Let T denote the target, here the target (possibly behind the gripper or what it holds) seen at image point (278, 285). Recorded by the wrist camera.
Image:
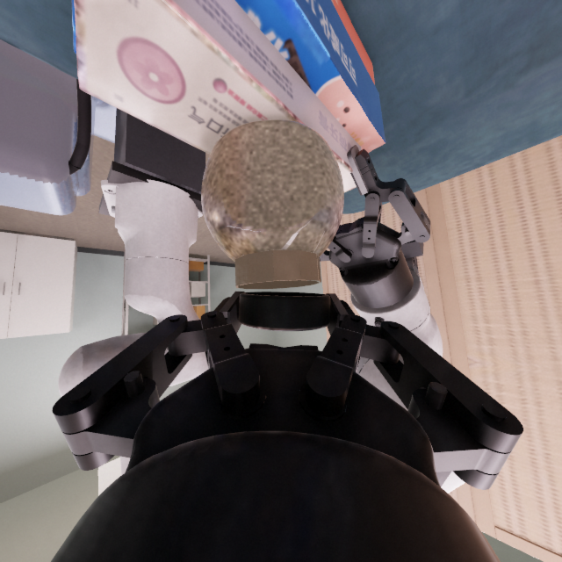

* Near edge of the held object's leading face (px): (285, 296)
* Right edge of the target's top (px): (321, 283)
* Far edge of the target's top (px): (279, 288)
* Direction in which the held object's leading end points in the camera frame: [0.02, -1.00, 0.02]
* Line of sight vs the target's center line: 85 deg
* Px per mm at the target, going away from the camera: 0.1
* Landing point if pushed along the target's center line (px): (284, 286)
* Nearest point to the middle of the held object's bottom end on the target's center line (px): (278, 293)
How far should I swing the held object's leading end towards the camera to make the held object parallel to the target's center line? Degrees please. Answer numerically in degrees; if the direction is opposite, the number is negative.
-6
